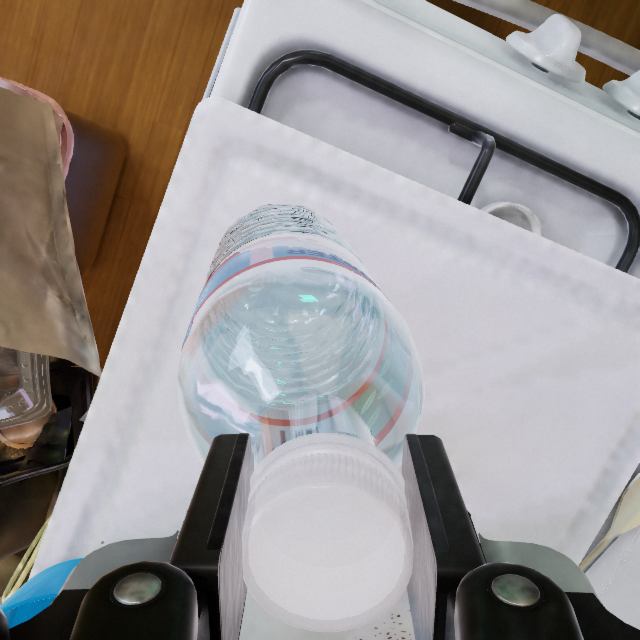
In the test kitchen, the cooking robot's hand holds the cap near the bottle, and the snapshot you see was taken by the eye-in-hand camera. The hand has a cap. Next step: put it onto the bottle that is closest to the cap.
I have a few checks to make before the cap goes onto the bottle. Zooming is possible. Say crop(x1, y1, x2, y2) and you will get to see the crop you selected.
crop(170, 360, 440, 630)
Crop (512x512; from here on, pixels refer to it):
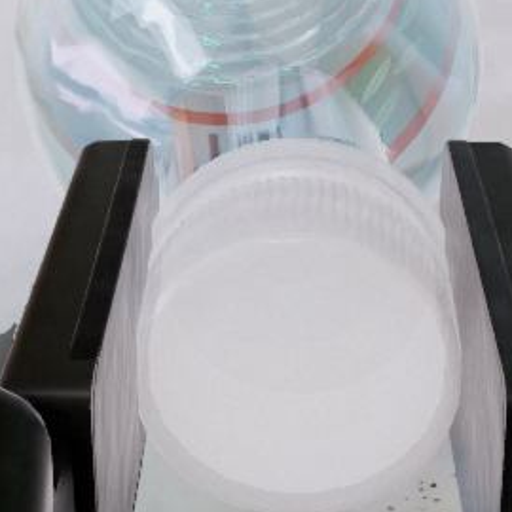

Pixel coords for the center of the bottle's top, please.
(285, 245)

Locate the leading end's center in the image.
(297, 280)

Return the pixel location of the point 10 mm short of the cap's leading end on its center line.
(296, 346)

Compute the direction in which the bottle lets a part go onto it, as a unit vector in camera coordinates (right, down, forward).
[-0.10, -0.28, 0.96]

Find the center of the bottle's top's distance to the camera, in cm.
12.4 cm

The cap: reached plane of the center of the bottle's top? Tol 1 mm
no

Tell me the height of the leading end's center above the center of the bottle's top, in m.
0.0086

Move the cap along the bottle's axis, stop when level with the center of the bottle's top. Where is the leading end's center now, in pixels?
(288, 231)

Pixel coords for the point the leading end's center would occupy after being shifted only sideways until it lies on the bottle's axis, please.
(295, 295)

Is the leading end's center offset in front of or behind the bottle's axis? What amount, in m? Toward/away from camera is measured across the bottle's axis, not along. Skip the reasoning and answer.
0.0015 m in front

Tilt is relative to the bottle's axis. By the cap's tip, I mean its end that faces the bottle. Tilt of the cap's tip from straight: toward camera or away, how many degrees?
Away, 2°

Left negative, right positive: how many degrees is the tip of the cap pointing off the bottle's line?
7°
